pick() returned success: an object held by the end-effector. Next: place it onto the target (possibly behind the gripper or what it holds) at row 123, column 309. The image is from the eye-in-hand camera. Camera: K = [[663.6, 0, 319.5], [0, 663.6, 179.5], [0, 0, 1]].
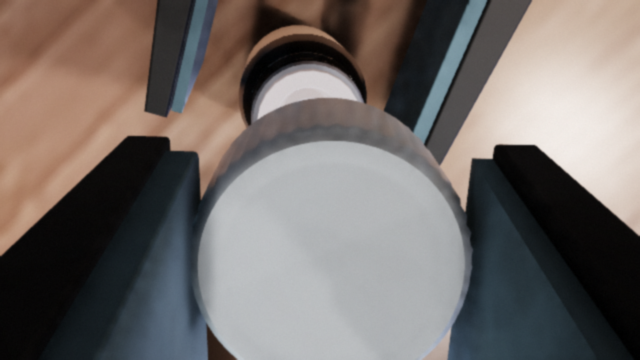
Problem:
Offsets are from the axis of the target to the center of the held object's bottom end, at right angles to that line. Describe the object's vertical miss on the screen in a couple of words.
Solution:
Too far down
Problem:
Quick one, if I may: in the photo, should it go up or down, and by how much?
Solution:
Up, 4 mm
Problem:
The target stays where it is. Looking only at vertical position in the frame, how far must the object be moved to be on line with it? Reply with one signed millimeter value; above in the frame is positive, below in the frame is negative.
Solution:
+4 mm
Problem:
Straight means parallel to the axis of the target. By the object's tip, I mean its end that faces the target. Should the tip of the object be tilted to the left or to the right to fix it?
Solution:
The tip should be tilted to the left.
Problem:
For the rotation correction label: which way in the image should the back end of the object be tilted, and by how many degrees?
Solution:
Right, 3.3°
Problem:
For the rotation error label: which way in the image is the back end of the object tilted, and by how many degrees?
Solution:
Left, 3.3°
